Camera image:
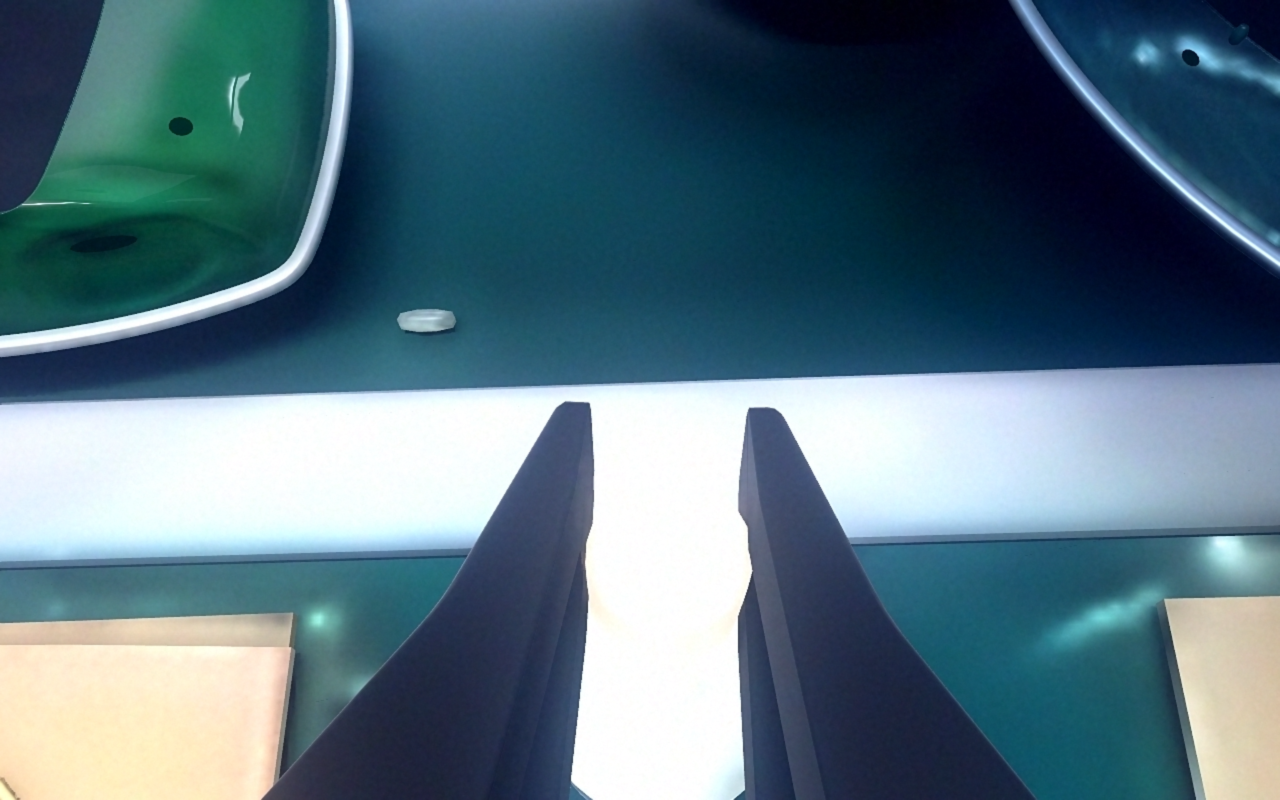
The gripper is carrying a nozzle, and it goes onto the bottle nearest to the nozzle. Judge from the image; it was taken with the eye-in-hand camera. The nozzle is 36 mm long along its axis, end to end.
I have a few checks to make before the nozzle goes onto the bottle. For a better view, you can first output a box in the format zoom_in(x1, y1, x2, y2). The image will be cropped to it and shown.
zoom_in(400, 310, 890, 800)
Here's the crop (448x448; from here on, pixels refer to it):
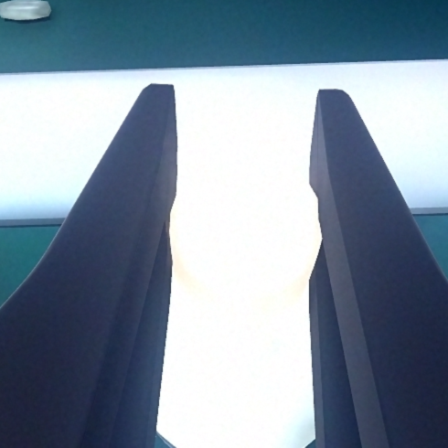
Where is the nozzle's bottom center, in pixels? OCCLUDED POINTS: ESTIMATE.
(241, 259)
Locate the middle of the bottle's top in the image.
(241, 302)
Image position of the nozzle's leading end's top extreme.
(241, 192)
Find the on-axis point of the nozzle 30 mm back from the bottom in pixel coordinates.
(241, 189)
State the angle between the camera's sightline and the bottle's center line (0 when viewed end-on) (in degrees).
13 degrees
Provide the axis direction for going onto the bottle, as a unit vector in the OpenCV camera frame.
[0.02, 0.43, 0.90]
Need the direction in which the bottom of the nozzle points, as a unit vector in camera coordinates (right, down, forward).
[0.02, 0.40, 0.92]
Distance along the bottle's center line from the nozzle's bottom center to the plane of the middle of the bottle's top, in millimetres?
Hard to tell from nearly end-on: about 30 to 47 mm. A side view would help.
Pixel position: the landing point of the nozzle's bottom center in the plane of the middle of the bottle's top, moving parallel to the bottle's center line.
(242, 325)
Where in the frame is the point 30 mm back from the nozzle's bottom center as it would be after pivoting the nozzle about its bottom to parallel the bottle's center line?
(241, 175)
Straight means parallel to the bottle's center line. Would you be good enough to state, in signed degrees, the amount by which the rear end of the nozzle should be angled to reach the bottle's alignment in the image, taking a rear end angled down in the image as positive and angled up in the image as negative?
-3°
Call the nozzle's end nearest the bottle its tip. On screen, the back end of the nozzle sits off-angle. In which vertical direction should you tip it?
Up
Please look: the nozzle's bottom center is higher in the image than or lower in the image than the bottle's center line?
Lower
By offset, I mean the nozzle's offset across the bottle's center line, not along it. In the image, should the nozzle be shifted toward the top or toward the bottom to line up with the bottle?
Toward the top
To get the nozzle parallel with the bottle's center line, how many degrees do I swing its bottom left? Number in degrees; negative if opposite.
0
